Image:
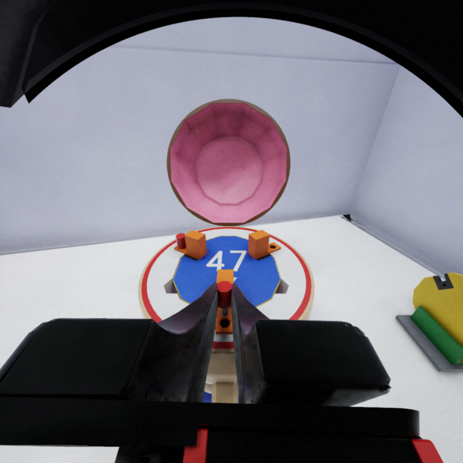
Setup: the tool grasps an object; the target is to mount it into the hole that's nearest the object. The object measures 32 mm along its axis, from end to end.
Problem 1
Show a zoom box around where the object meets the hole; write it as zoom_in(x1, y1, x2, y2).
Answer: zoom_in(170, 260, 270, 360)
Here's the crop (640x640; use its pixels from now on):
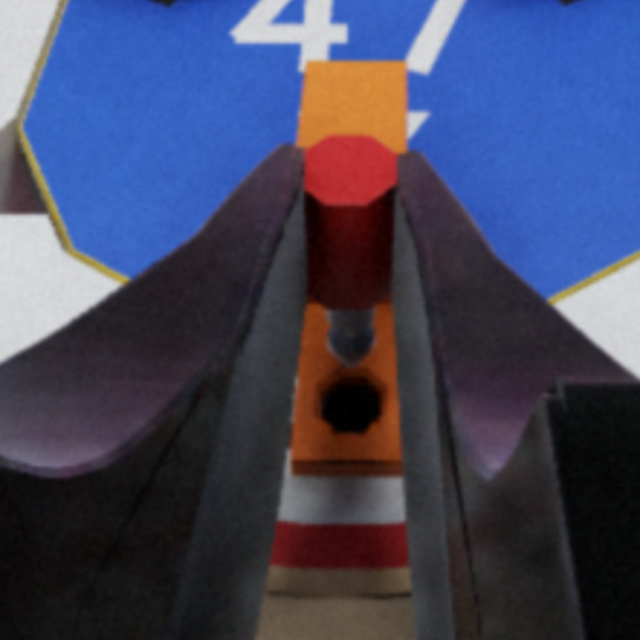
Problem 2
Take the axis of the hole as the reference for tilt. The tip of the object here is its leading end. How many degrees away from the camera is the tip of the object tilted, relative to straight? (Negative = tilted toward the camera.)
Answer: -5.8°
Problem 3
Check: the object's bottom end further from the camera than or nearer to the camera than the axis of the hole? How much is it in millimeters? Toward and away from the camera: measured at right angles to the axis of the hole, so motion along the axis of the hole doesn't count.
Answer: 4.5 mm further
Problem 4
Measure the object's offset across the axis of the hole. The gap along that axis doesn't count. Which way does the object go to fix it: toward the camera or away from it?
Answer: Toward the camera, 4.5 mm.
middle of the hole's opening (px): [350, 400]
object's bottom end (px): [352, 361]
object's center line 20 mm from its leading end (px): [349, 242]
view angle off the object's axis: 40.9°
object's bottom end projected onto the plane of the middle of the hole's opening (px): [352, 368]
